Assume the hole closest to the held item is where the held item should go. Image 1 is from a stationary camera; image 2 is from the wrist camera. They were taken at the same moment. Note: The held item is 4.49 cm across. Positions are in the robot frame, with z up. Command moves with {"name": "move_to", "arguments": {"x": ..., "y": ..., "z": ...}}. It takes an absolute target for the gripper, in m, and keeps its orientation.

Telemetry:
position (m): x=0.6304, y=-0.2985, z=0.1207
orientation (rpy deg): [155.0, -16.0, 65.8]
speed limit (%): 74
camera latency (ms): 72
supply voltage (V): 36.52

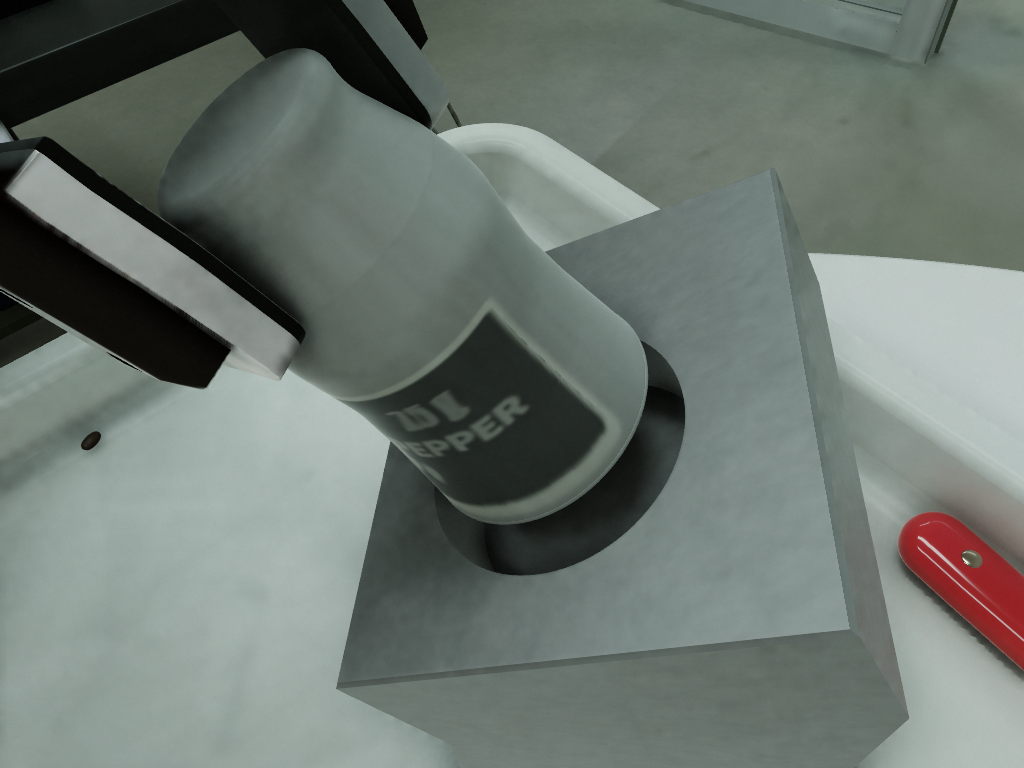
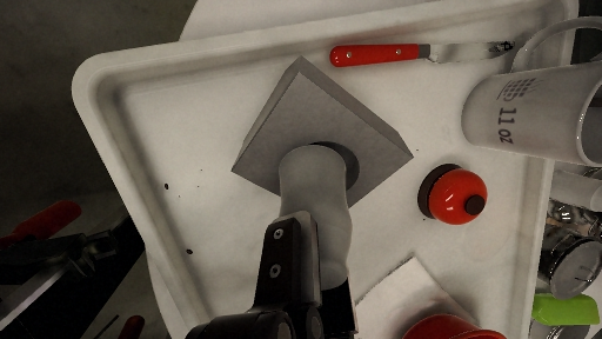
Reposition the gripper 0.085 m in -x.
{"name": "move_to", "arguments": {"x": 0.5454, "y": -0.2985, "z": 0.1207}}
